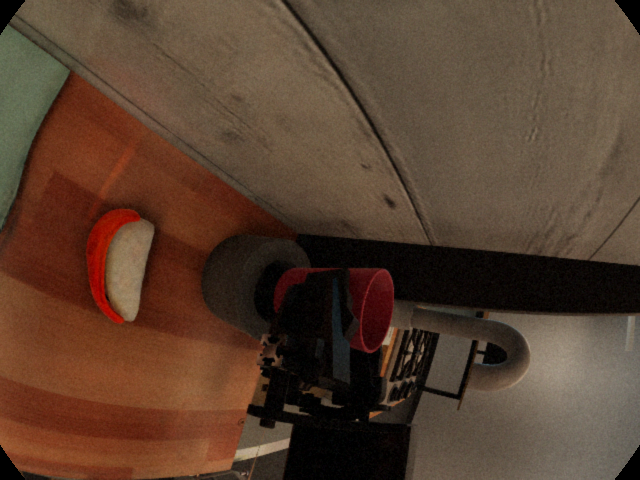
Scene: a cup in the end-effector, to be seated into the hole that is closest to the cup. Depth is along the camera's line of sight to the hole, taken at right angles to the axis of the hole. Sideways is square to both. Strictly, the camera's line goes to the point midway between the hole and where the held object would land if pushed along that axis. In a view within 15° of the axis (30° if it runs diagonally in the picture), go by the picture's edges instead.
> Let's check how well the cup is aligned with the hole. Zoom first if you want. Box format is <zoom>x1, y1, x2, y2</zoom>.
<zoom>180, 200, 390, 410</zoom>
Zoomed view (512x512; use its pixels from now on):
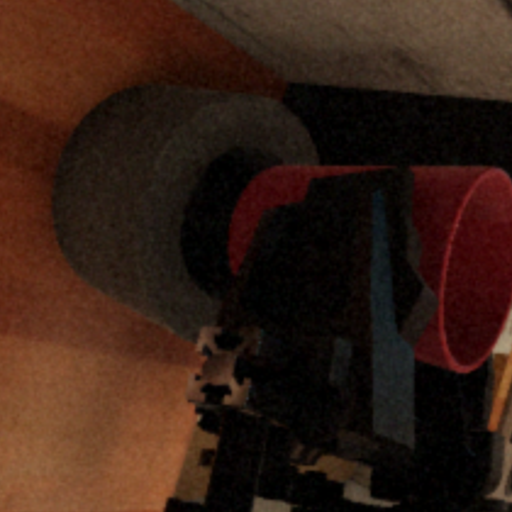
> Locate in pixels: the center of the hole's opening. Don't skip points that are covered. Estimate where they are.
[243, 224]
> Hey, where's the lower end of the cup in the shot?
[275, 234]
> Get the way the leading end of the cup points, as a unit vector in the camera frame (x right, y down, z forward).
[-0.82, -0.02, 0.58]
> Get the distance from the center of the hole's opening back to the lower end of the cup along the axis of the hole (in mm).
12.8 mm
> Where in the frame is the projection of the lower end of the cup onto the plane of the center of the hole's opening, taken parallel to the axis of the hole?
[238, 223]
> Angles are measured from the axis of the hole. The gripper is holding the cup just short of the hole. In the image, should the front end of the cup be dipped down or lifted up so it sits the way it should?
up
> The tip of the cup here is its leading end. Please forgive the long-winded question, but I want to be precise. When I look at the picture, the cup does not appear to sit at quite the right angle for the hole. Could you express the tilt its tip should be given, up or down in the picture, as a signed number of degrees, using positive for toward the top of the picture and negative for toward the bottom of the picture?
+4°
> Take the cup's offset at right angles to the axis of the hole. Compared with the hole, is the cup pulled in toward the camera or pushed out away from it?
Pulled in
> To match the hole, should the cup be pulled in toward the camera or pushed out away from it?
Pushed out
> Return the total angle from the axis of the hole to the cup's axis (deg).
4°
